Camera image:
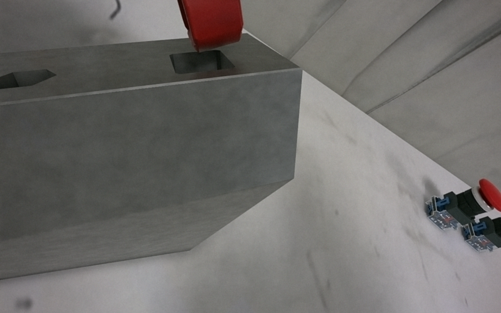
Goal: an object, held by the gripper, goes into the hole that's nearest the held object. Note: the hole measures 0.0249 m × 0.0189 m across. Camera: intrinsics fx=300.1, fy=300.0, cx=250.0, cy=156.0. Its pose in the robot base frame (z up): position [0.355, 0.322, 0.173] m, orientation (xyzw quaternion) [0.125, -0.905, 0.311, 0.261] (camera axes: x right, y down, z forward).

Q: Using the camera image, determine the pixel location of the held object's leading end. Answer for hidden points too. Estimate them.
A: (215, 42)
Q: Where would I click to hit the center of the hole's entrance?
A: (200, 60)
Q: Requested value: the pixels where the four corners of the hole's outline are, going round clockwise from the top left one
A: (168, 54), (219, 49), (236, 67), (175, 74)
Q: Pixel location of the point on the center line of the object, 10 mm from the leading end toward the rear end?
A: (208, 11)
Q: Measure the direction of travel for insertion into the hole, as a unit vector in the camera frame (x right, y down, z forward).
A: [0.02, 0.84, 0.55]
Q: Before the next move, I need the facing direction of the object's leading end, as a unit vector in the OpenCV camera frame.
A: [0.14, 0.72, 0.67]
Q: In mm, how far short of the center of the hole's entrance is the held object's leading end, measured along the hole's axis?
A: 5.4 mm
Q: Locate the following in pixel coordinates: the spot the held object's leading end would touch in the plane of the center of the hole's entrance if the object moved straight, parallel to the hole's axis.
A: (217, 58)
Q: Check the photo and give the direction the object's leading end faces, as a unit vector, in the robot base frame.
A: [-0.67, 0.13, -0.73]
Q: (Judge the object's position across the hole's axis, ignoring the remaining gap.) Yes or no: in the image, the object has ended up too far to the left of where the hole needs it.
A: No
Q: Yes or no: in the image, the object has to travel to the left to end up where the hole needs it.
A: Yes
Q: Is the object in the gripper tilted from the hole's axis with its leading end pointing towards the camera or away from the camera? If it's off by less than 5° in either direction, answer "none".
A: away
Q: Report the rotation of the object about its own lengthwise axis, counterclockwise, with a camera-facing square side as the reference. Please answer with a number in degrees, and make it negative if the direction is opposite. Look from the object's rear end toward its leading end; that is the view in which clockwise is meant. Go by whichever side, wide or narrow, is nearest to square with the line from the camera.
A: 9.0
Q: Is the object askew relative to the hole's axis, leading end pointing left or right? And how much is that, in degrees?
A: 8.6° right
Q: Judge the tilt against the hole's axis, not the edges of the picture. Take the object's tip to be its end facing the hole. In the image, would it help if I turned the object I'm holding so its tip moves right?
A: No
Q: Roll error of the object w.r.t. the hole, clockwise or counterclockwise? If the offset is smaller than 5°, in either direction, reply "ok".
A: ok
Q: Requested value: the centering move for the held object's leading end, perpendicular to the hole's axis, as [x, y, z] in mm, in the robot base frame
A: [4.9, 2.3, -2.6]
